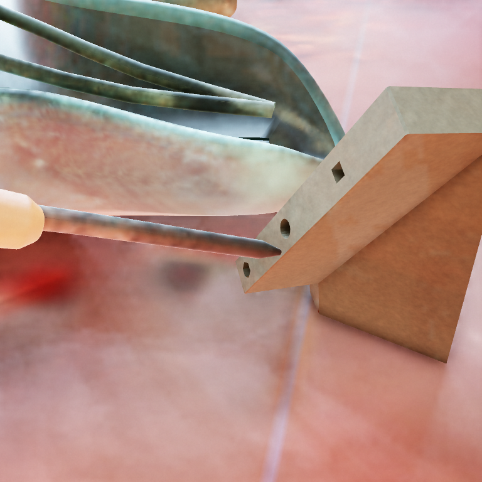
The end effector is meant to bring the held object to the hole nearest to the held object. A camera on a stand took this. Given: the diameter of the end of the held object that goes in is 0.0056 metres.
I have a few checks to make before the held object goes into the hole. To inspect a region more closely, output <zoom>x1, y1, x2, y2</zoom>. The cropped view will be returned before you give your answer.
<zoom>200, 140, 360, 300</zoom>
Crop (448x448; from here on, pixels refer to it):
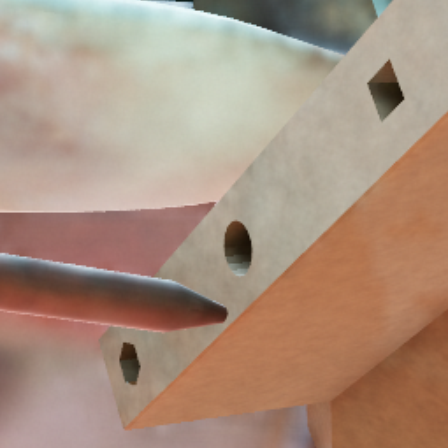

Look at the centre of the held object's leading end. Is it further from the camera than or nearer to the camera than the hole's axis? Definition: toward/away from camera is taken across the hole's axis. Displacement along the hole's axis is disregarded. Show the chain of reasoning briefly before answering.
Leading end at (221, 314), hole at (237, 248)
Gap along the axis ≈ 4.4 mm
Pushed straight in, it lands at (256, 310)
Its miss has a component of 12.4 px nearer to the camera
Scale that way ≈ 4.49 px/mm
Offset = 12.4 / 4.49 = 2.8 mm
Final answer: nearer

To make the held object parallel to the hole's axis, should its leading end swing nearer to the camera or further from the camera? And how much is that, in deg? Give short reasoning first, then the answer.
If it were straight, the held object would be seen about 61° from end-on
It's seen about 48° from end-on
Its back end leans 61 - 48 = 13° nearer to the camera, so its leading end points further from the camera
Final answer: nearer, 13°

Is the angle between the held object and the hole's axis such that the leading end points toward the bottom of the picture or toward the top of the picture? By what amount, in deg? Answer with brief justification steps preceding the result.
Leading end at (221, 314)
20 mm back along its center line: (78, 292)
If it were straight, that would be at (54, 333)
The difference has a component of 39.1 px toward the top of the picture
At about 9.7 px/mm, that's 39.1 / 9.7 = 4.0 mm
Its back end leans asin(4.0 / 20) = 12° that way, so its leading end points toward the bottom of the picture
Final answer: down, 12°

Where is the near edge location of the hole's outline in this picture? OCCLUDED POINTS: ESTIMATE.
(251, 246)

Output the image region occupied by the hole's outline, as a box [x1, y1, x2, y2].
[224, 220, 252, 276]

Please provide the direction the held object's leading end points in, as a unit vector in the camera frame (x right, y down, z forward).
[0.77, 0.13, 0.62]

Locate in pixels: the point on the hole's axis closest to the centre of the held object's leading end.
(203, 251)

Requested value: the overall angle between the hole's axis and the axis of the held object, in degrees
18°
